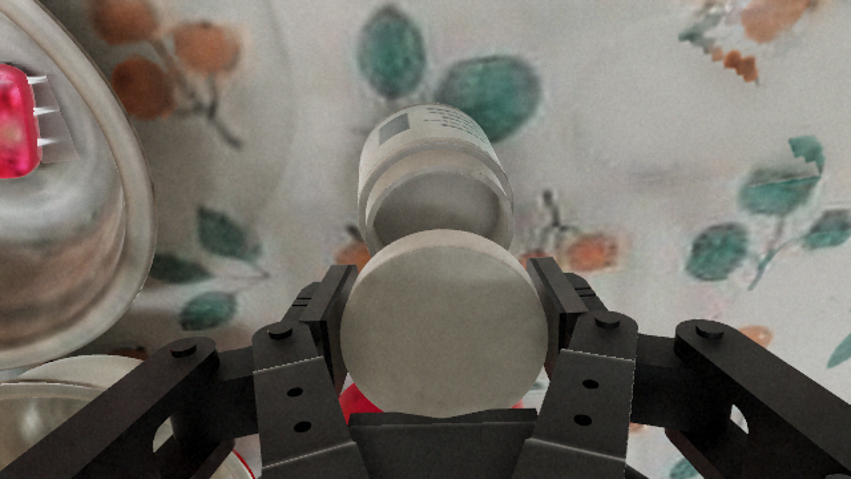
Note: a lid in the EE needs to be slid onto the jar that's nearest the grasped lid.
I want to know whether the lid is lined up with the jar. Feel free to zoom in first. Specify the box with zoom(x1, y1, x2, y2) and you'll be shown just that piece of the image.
zoom(230, 59, 650, 479)
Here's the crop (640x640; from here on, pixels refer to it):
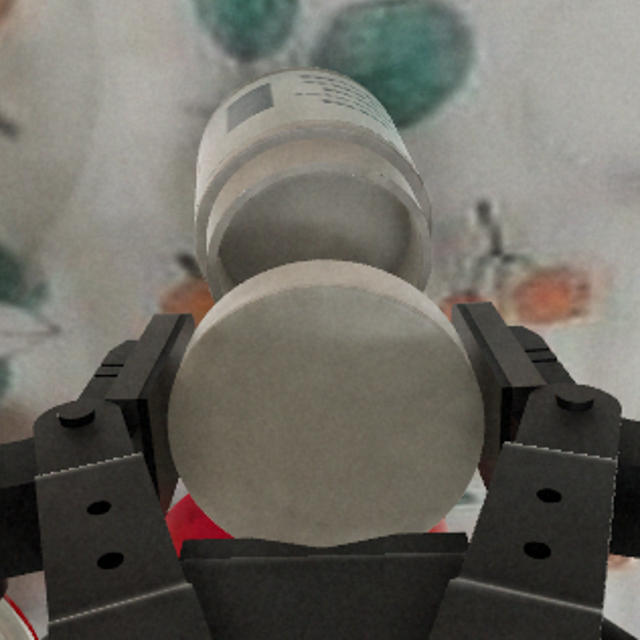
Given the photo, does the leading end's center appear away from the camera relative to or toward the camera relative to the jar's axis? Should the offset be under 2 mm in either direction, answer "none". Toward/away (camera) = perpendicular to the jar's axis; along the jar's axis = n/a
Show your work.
Leading end at (324, 398), jar at (320, 267)
Gap along the axis ≈ 22.0 mm
Pushed straight on, it lands at (312, 326)
Its miss has a component of 56.5 px away from the camera
Scale that way ≈ 4.33 px/mm
Offset = 56.5 / 4.33 = 13.0 mm
Answer: Away
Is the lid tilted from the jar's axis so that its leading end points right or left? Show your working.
Leading end at (324, 398)
10 mm back along its center line: (325, 427)
If it were straight, that would be at (331, 438)
The difference has a component of 4.5 px left
At about 6.13 px/mm, that's 4.5 / 6.13 = 0.7 mm
Its back end leans asin(0.7 / 10) = 4° that way, so its leading end points right
Answer: Right
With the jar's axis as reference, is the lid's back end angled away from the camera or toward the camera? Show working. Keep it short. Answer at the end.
Leading end at (324, 398)
10 mm back along its center line: (325, 427)
If it were straight, that would be at (331, 438)
The difference has a component of 10.5 px toward the camera
At about 4.59 px/mm, that's 10.5 / 4.59 = 2.3 mm
Its back end leans asin(2.3 / 10) = 13° that way, so its leading end points away from the camera
Answer: Toward
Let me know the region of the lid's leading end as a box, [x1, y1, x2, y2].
[180, 259, 472, 522]
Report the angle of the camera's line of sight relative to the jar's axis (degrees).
31°
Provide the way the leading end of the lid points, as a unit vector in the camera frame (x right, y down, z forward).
[0.03, -0.33, 0.94]
